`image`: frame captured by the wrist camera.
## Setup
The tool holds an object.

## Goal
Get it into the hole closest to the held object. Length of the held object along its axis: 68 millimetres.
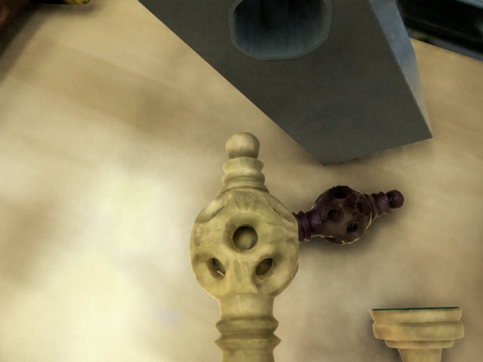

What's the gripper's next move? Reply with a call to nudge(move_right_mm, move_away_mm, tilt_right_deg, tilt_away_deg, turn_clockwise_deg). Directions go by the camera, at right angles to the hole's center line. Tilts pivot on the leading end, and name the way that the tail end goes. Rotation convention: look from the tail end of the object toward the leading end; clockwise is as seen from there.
nudge(9.7, -1.7, -1, 0, 0)
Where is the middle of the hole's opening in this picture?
[279, 25]
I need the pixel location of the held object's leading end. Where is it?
[242, 134]
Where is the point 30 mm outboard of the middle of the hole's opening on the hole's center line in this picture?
[286, 133]
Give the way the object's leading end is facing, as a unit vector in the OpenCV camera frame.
[-0.03, -0.92, 0.39]
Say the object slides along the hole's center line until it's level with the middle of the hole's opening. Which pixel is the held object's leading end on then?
[240, 33]
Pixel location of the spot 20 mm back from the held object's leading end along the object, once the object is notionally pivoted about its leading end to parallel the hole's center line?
[244, 221]
